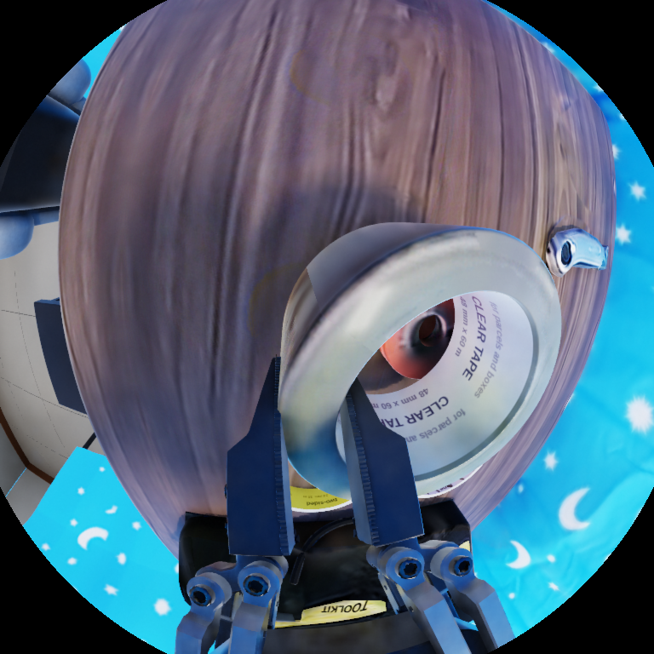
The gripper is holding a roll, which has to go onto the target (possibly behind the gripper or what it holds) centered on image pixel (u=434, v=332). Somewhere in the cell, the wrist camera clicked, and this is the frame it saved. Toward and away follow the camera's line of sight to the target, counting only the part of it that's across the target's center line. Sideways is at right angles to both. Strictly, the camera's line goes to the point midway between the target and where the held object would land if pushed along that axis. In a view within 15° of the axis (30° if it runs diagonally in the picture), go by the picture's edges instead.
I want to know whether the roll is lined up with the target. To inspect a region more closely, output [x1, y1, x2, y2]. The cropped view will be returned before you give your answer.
[180, 150, 530, 500]
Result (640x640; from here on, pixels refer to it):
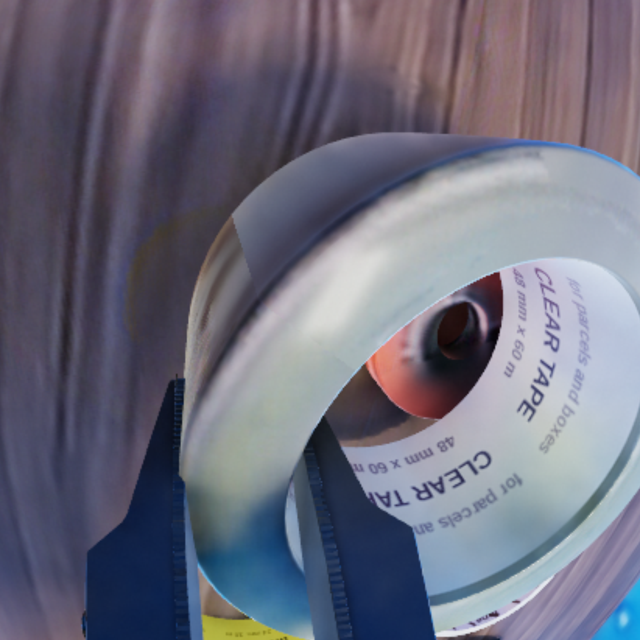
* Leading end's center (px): (388, 335)
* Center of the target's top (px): (465, 333)
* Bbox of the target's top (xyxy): [373, 232, 541, 421]
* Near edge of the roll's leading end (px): (223, 222)
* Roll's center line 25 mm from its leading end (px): (423, 376)
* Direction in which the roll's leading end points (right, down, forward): [-0.13, -0.39, 0.91]
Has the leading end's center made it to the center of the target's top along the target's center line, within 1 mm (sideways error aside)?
No
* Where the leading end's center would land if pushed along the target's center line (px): (378, 325)
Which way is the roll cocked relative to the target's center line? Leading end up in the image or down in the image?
Up
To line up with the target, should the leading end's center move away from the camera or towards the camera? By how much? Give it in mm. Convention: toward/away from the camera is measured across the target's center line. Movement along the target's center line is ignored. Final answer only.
29.2 mm away
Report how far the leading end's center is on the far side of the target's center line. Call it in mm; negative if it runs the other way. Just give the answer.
-29.2
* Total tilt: 4°
